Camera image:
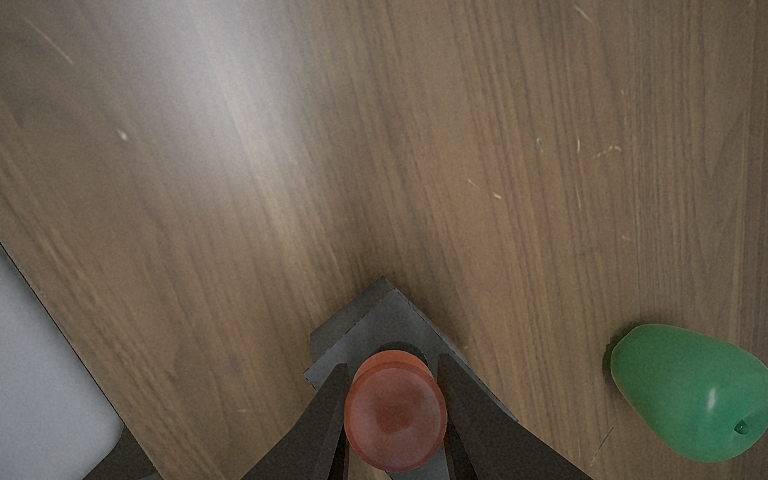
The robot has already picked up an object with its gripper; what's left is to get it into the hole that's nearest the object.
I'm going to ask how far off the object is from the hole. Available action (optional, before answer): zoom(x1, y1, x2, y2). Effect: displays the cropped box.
zoom(320, 300, 490, 470)
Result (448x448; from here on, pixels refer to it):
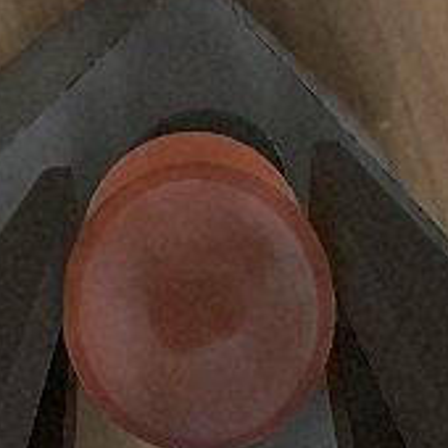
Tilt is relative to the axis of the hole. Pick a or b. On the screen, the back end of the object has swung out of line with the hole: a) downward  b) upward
a
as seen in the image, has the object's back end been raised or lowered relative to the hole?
it's been lowered.
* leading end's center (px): (194,248)
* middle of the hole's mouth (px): (204,204)
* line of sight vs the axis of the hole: 9 degrees
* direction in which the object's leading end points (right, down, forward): [0.01, 0.18, 0.98]
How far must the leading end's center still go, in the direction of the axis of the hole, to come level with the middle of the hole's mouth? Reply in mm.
Unclear from nearly end-on: probably 30 to 48 mm. A side view would help.
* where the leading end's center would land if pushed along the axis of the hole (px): (187,204)
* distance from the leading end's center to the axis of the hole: 3 mm
